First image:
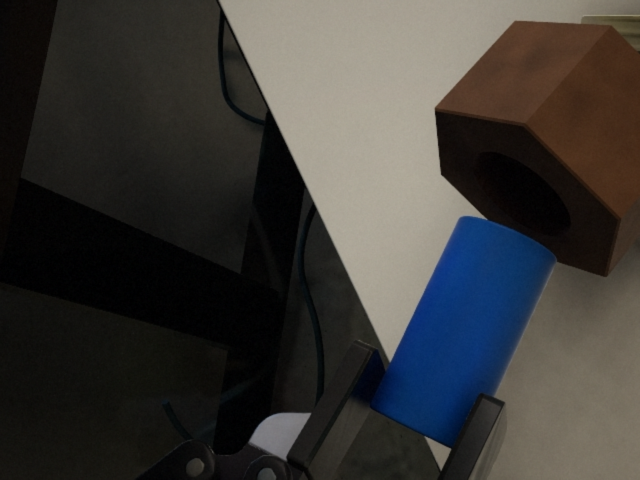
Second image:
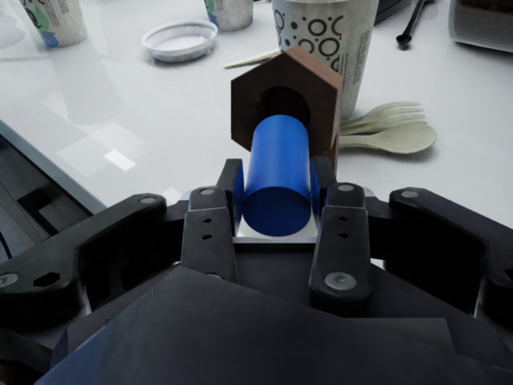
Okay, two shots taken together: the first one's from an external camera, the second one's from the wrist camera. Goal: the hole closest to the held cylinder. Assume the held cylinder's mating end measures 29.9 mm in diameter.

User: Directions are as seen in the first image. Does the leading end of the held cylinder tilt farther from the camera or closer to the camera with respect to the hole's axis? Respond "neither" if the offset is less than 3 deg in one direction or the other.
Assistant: closer
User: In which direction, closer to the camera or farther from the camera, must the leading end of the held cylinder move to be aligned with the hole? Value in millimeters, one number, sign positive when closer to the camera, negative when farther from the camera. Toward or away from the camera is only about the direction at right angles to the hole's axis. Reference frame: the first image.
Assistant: +9
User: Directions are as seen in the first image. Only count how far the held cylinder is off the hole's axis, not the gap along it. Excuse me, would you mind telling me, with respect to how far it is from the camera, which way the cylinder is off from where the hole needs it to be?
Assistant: Too far from the camera
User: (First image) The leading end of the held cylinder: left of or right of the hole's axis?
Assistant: right
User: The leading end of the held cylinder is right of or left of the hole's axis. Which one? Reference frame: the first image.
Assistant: right
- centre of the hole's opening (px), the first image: (520, 194)
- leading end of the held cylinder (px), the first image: (507, 239)
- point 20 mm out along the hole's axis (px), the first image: (476, 246)
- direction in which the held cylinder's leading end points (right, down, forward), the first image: [0.44, -0.89, 0.12]
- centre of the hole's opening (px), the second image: (280, 115)
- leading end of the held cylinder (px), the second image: (280, 138)
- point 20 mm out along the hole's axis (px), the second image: (272, 126)
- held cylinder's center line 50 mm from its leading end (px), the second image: (277, 199)
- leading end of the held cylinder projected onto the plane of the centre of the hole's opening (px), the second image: (284, 133)
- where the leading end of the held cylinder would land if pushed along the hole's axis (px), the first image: (526, 216)
